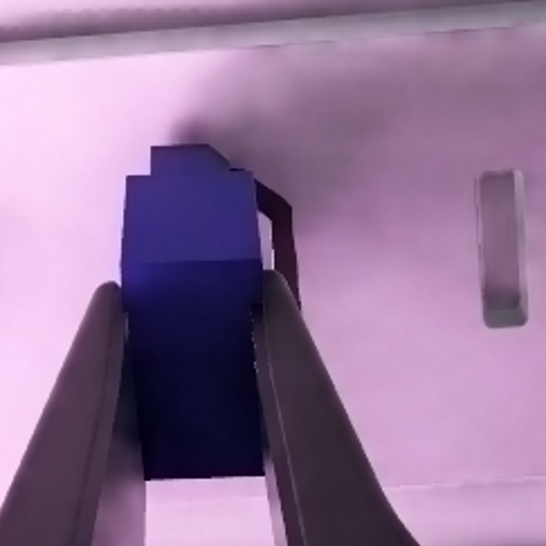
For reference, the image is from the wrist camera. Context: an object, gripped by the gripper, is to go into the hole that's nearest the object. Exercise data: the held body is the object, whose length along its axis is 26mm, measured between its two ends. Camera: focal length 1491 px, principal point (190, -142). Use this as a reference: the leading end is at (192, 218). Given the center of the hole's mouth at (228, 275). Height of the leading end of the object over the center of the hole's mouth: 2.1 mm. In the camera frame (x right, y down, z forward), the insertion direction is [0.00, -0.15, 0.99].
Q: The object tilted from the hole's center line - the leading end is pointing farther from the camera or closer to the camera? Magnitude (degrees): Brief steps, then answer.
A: Leading end at (192, 218)
20 mm back along its center line: (194, 329)
If it were straight, that would be at (192, 306)
The difference has a component of 24.0 px farther from the camera
At about 10.64 px/mm, that's 24.0 / 10.64 = 2.3 mm
Its rear end leans asin(2.3 / 20) = 7° that way, so its leading end points closer to the camera
Final answer: closer, 7 degrees
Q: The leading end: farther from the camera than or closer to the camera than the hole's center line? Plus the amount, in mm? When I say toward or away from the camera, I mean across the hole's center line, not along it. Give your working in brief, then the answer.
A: Leading end at (192, 218), hole at (228, 275)
Gap along the axis ≈ 2.1 mm
Pushed straight in, it lands at (192, 210)
Its miss has a component of 65.6 px closer to the camera
Scale that way ≈ 9.19 px/mm
Offset = 65.6 / 9.19 = 7.1 mm
Final answer: closer, 7.1 mm
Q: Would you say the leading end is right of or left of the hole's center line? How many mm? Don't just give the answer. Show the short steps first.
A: Leading end at (192, 218), hole at (228, 275)
Gap along the axis ≈ 2.1 mm
Pushed straight in, it lands at (192, 210)
Its miss has a component of 34.6 px left
Scale that way ≈ 9.66 px/mm
Offset = 34.6 / 9.66 = 3.6 mm
Final answer: left, 3.6 mm
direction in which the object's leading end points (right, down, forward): [-0.01, -0.26, 0.97]
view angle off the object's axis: 29 degrees
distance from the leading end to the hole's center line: 8.0 mm
